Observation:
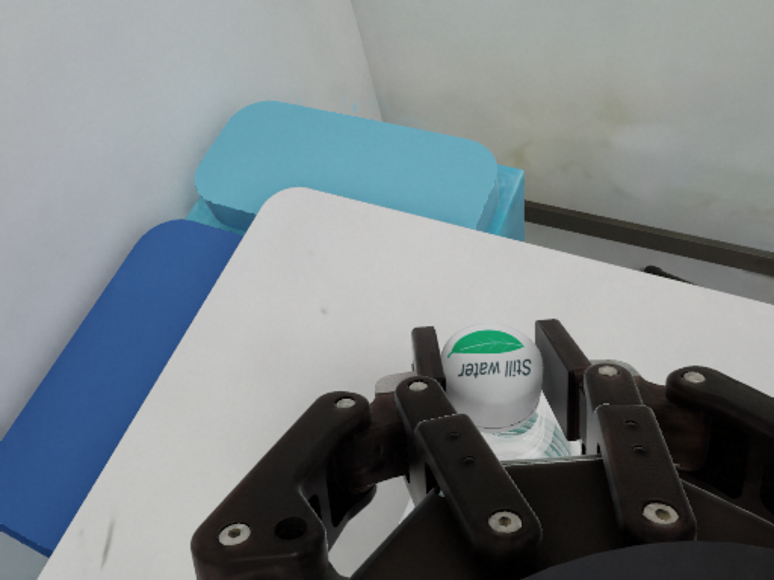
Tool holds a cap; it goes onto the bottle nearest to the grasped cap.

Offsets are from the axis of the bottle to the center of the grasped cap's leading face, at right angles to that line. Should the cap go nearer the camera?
Yes
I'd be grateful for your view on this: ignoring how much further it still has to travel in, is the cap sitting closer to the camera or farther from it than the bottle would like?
farther
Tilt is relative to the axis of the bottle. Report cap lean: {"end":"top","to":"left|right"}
{"end":"top","to":"right"}
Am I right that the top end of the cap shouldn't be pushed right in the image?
Yes
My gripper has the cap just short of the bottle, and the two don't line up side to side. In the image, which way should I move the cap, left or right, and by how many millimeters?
Right, 5.3 mm
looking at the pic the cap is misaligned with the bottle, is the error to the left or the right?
to the left
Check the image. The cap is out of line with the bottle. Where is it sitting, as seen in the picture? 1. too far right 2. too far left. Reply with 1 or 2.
2
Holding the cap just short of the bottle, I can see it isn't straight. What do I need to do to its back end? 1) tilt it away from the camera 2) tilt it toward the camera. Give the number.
2
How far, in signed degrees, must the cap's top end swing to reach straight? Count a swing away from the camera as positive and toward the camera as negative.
-14°
